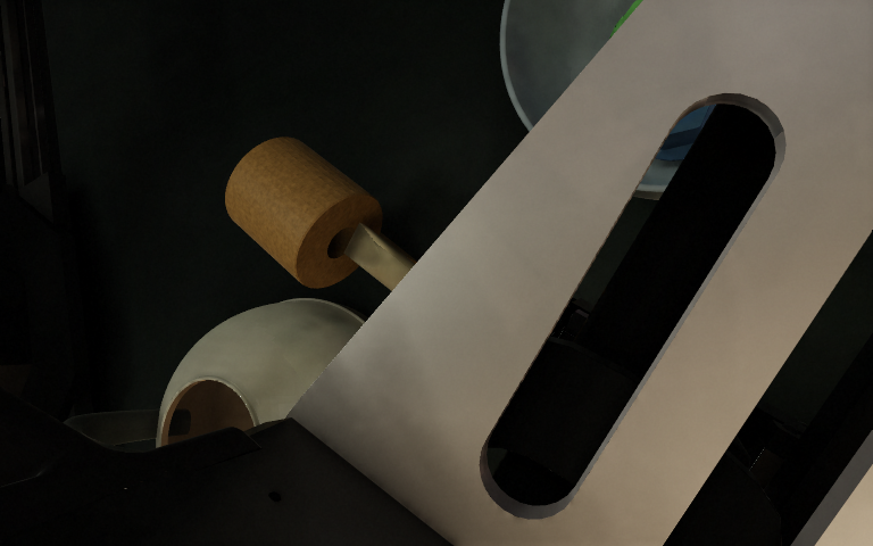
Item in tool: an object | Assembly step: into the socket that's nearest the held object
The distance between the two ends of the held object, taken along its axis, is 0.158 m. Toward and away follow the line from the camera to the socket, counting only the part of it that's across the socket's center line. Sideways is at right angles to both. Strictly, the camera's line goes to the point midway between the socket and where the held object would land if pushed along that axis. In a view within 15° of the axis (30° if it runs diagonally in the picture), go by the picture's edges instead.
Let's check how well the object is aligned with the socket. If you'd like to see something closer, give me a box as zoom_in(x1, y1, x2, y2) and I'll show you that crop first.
zoom_in(290, 180, 420, 310)
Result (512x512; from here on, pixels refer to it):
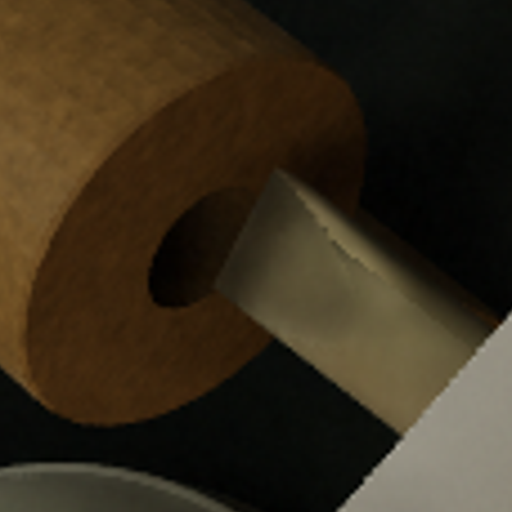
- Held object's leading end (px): (252, 228)
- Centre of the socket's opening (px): (204, 247)
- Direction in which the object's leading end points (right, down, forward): [-0.62, -0.46, 0.63]
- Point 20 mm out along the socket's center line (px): (345, 365)
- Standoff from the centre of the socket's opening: 0.11 cm
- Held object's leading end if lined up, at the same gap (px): (212, 254)
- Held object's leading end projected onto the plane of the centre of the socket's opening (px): (244, 222)

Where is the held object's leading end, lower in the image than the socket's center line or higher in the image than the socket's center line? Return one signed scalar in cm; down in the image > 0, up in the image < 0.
-0.43

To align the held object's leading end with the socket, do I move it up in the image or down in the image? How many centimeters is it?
0.43 cm down

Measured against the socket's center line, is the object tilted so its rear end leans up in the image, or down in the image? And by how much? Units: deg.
1° up

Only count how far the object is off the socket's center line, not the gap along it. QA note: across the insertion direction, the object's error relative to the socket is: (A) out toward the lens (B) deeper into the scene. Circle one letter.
B

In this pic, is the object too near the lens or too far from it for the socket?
Too far

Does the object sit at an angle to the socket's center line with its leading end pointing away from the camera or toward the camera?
Away

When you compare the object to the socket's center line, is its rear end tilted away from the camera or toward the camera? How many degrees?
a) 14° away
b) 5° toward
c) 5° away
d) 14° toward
d
